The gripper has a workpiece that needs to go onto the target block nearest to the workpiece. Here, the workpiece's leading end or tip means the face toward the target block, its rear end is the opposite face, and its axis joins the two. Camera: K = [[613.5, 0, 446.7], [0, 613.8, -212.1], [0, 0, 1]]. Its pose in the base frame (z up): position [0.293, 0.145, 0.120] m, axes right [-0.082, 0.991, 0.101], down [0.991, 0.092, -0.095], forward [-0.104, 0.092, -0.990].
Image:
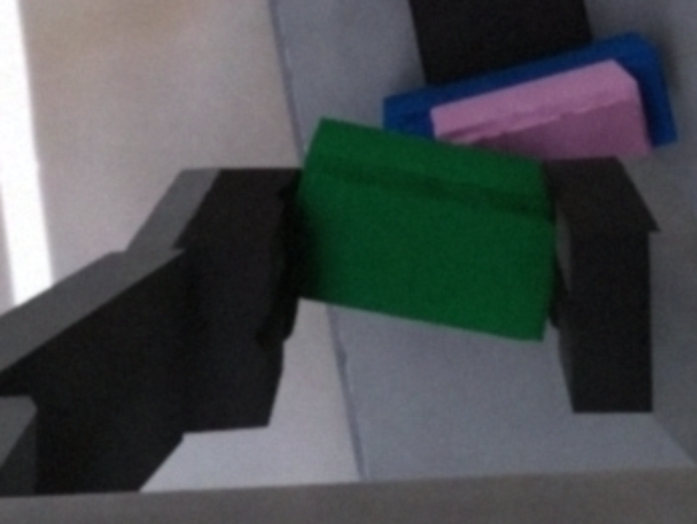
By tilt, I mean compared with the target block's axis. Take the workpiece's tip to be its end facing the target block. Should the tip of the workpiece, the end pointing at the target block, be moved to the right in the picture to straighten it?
No

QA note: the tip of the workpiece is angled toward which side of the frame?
Right

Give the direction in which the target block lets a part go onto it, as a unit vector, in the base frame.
[0.00, 0.00, -1.00]

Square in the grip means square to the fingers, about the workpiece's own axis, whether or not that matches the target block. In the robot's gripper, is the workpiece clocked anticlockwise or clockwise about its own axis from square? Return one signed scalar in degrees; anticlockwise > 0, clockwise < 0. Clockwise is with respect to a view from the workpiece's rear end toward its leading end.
-12

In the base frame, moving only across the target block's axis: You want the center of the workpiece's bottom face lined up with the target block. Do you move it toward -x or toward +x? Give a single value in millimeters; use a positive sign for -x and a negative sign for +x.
1.6

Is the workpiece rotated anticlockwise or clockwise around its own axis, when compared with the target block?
clockwise

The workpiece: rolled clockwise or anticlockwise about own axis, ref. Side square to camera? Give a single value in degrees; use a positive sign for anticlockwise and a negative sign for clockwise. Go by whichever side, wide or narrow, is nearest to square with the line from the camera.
-12

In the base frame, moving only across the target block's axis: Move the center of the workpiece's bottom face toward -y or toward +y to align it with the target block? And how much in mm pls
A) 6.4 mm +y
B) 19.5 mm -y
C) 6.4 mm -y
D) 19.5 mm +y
D

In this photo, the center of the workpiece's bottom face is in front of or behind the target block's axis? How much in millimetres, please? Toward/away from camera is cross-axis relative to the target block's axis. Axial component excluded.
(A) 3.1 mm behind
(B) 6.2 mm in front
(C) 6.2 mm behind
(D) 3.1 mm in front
B

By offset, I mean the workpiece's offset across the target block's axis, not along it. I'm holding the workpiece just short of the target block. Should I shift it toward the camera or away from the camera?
I should shift it away from the camera.

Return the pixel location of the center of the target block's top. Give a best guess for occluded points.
[553, 167]

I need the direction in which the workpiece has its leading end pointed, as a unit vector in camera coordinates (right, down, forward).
[-0.04, 0.08, 1.00]

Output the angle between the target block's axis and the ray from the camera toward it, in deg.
30

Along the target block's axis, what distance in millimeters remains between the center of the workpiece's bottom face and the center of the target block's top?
6.6 mm

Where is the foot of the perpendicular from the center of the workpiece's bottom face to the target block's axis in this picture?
[566, 192]

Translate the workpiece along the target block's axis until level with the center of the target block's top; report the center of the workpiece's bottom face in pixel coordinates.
[421, 174]
